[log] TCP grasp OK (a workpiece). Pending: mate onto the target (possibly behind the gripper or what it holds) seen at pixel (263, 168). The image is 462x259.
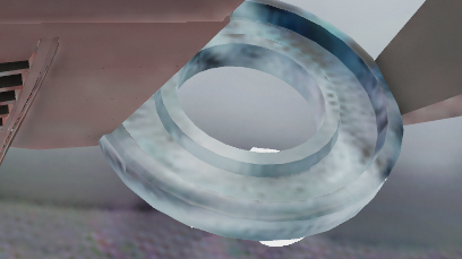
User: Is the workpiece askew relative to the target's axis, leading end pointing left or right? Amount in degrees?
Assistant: 11 degrees left
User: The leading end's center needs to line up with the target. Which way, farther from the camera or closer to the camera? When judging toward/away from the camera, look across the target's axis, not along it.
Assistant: closer
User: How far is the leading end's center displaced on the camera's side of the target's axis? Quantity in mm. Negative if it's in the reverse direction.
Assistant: -4.4
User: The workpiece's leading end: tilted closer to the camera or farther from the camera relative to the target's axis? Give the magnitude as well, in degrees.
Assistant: 1 degree closer
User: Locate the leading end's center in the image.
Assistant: (245, 117)
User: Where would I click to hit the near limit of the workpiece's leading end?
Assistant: (244, 241)
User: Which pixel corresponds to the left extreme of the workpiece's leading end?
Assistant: (90, 94)
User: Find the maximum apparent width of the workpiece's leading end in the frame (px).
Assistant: 305
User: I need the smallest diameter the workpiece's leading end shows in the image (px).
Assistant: 215
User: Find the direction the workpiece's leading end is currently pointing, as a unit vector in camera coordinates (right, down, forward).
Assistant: [-0.23, 0.61, 0.76]
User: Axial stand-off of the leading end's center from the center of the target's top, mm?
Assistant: 7.2 mm
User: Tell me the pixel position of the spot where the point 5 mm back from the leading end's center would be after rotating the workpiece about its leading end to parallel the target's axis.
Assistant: (245, 94)
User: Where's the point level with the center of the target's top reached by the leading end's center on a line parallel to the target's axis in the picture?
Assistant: (246, 147)
